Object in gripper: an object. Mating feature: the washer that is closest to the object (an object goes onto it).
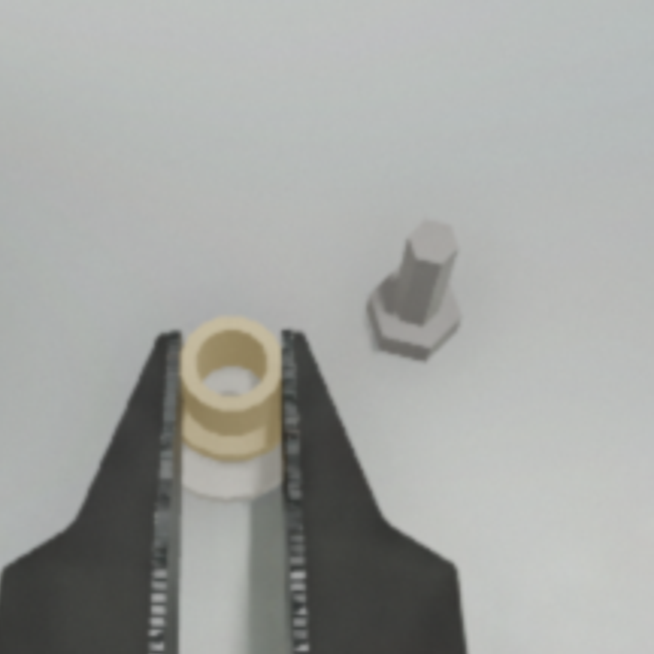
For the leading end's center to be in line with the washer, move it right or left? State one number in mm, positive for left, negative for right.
0.6
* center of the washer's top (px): [226, 422]
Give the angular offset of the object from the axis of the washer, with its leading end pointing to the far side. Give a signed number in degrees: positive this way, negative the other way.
-2
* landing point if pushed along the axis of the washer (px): [232, 402]
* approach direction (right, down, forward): [-0.03, 0.50, 0.86]
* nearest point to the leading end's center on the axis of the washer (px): [226, 418]
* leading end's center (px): [232, 397]
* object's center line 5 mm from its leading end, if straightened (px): [232, 380]
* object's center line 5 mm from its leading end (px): [231, 378]
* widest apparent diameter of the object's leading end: 138 px
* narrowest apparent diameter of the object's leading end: 125 px
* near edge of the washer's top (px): [227, 498]
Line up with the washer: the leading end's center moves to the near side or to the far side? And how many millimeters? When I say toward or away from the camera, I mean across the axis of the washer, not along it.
2.2 mm to the near side
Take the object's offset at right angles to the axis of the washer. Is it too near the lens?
No
